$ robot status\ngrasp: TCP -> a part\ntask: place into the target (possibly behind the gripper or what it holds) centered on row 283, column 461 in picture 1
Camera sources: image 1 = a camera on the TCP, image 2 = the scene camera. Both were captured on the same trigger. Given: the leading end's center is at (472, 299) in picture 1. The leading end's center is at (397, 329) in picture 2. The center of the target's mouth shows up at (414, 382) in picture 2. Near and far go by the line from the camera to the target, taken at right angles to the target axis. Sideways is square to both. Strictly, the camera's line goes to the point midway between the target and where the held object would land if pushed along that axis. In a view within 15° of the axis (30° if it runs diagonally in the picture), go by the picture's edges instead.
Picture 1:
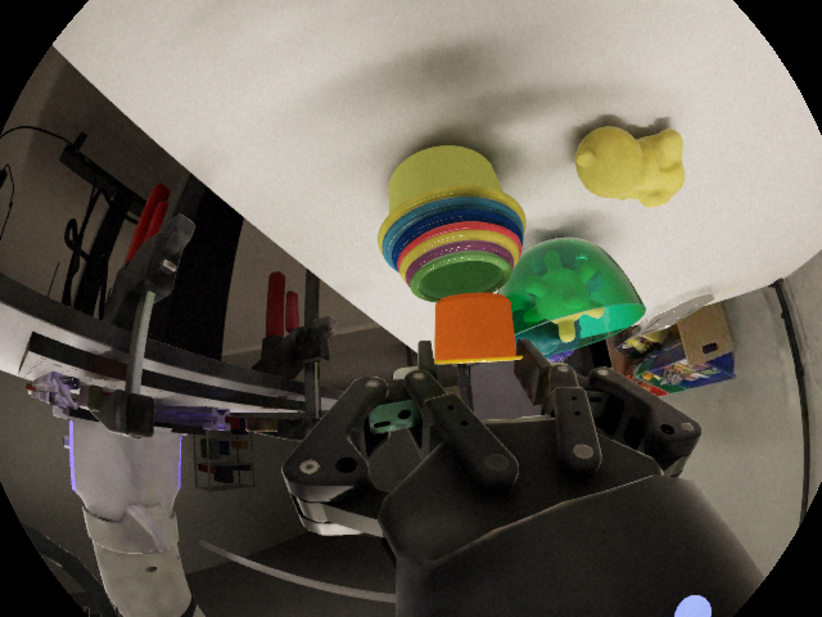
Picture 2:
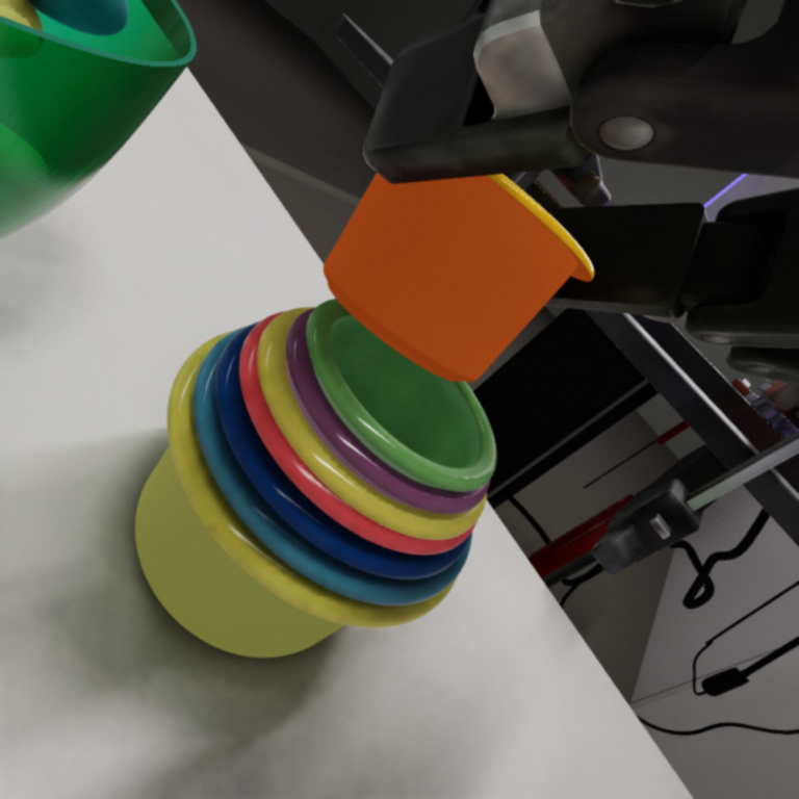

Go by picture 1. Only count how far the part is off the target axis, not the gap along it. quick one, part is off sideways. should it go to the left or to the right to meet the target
to the left

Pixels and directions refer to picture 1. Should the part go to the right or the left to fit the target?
It should go to the left.

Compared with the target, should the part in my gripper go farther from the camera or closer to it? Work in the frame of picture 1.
It should go closer to the camera.

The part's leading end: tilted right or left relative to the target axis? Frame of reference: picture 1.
right

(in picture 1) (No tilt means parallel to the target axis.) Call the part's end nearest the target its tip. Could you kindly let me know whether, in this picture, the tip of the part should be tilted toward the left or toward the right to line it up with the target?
The tip should be tilted toward the left.

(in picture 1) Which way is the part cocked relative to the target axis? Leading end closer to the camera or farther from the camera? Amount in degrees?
12° closer

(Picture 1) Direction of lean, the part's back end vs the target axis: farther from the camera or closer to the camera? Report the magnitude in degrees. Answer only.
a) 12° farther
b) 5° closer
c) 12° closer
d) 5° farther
a
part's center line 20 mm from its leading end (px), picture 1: (474, 335)
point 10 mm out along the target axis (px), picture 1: (464, 301)
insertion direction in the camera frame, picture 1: [-0.09, -0.92, 0.37]
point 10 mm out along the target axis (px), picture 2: (443, 353)
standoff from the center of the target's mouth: 6 mm
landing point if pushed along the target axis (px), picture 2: (381, 347)
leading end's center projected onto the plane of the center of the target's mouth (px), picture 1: (470, 290)
